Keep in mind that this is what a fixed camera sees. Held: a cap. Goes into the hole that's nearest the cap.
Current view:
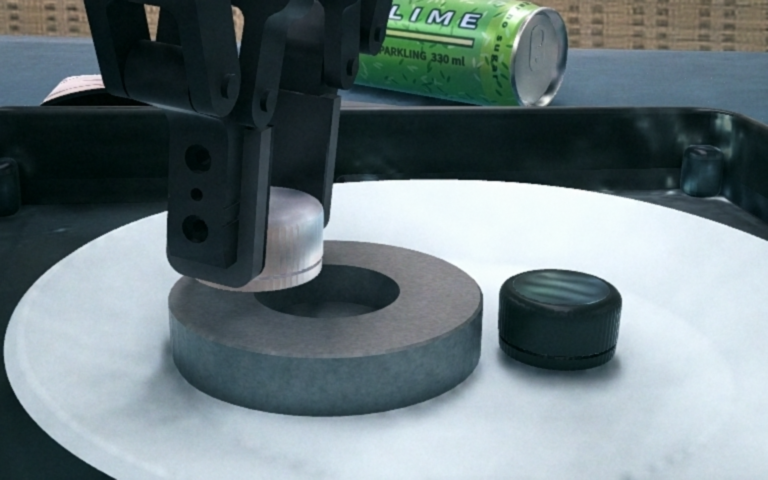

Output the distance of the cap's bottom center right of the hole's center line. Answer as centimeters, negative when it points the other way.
-1.71
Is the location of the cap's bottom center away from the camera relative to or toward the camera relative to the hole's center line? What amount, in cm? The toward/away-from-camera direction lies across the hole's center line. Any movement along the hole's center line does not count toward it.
Away, 0.76 cm
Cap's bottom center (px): (256, 268)
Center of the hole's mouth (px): (326, 289)
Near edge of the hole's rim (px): (329, 318)
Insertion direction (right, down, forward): [-0.02, 0.95, 0.32]
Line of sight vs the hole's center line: 69°
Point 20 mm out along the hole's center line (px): (326, 211)
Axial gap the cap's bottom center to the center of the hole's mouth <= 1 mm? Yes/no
No
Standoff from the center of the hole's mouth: 0.29 cm
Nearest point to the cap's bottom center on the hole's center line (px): (326, 278)
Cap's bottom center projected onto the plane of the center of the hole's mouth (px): (256, 279)
